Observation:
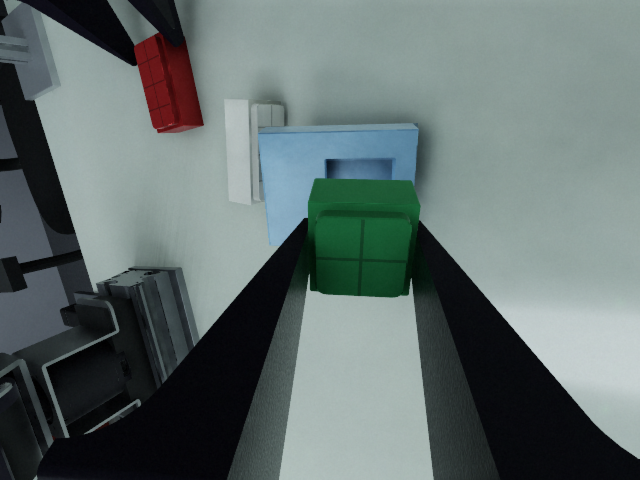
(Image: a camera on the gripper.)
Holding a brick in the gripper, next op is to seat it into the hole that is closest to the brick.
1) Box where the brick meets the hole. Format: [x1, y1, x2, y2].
[240, 80, 450, 290]
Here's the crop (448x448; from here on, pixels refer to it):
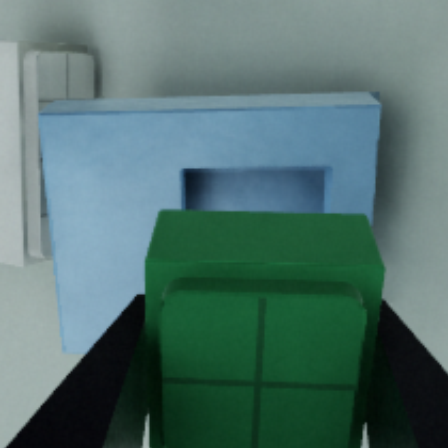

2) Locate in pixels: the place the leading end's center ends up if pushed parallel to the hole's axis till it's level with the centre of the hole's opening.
(250, 201)

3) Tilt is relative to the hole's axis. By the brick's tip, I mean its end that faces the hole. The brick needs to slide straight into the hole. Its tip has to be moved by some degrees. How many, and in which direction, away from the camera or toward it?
4 degrees, away from the camera.

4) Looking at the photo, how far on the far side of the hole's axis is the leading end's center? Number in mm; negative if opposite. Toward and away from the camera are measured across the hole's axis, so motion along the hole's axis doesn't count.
-9.5

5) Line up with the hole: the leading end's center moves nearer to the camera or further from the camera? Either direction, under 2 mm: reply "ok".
further

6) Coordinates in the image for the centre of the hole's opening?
(255, 240)

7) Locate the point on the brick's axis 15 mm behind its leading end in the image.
(257, 351)

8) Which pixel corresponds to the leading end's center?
(257, 305)

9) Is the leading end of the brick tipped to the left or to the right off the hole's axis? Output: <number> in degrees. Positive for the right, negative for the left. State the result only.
1

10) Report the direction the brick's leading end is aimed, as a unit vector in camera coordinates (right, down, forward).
[0.09, -0.48, 0.87]

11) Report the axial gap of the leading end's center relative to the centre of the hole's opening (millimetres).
63.3
